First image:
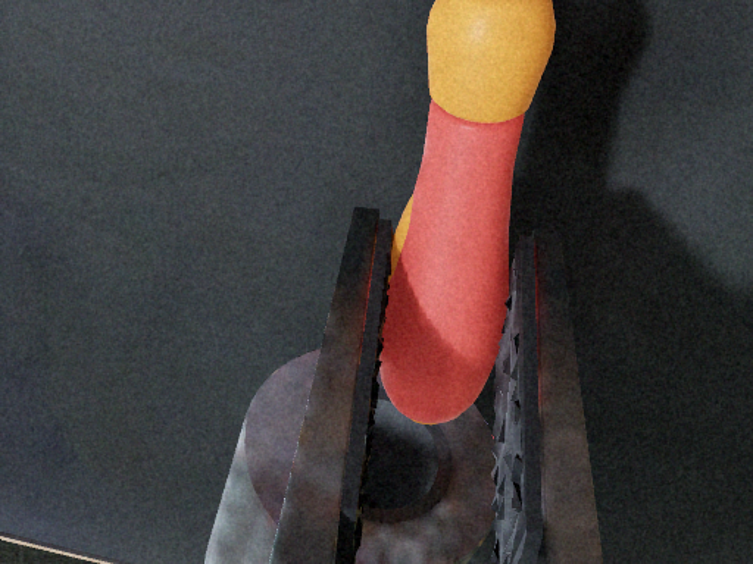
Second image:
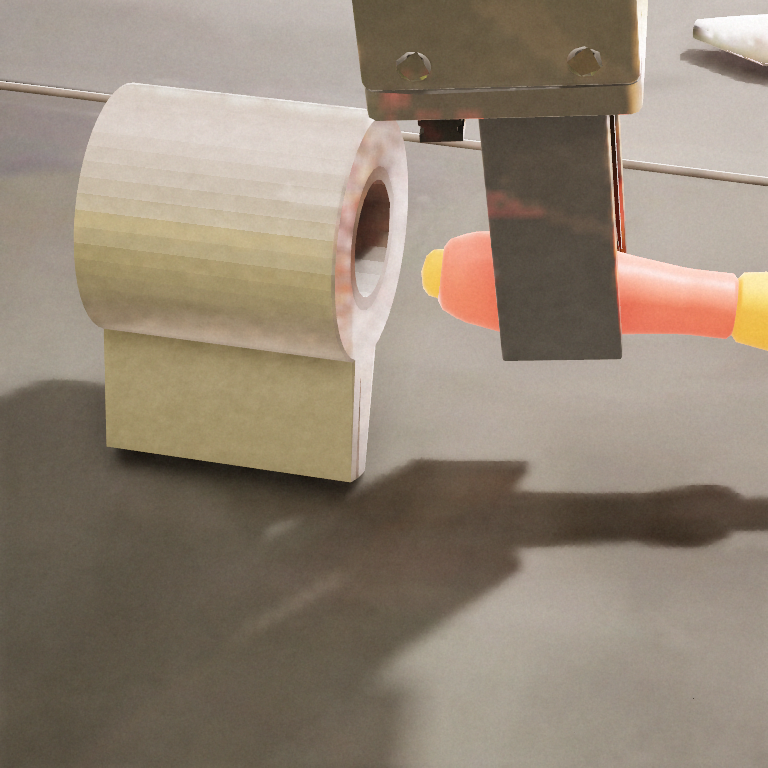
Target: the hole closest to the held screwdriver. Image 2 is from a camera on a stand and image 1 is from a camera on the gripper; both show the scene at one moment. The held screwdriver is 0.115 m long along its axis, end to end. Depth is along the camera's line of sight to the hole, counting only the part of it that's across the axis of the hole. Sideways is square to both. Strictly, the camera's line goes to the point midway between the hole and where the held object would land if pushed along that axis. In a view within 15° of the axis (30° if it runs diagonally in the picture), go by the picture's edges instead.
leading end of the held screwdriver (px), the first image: (425, 413)
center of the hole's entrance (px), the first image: (376, 450)
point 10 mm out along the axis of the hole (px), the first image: (391, 422)
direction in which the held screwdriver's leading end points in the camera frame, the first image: [-0.08, 0.78, 0.62]
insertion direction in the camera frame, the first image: [-0.26, 0.65, 0.71]
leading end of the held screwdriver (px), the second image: (421, 271)
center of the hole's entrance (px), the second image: (372, 237)
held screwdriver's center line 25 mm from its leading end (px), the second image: (545, 285)
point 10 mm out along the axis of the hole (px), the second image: (420, 243)
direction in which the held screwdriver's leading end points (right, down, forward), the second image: [-0.99, -0.11, 0.03]
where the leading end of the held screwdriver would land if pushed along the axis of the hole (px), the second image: (365, 264)
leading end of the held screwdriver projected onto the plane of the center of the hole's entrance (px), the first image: (406, 446)
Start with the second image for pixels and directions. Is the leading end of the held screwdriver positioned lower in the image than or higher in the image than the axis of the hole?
lower
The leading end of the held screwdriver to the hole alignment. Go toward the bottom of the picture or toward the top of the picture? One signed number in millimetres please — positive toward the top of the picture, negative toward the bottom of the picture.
5.5
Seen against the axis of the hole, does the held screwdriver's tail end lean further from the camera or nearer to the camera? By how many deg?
14° further
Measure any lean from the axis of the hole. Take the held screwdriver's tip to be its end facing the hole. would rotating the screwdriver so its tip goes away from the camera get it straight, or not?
yes
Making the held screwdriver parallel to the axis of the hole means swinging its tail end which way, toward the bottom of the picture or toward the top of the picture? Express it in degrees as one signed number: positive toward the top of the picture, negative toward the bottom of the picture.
-1
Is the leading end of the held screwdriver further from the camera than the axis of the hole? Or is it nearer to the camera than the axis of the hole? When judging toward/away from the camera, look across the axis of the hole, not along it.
nearer
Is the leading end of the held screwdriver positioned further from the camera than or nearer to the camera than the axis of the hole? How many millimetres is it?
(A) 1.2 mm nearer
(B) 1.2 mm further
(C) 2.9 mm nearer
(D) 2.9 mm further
C
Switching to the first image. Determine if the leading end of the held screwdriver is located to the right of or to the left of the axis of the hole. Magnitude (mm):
4.6 mm right
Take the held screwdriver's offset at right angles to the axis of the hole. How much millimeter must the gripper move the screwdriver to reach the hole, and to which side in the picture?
4.6 mm to the left
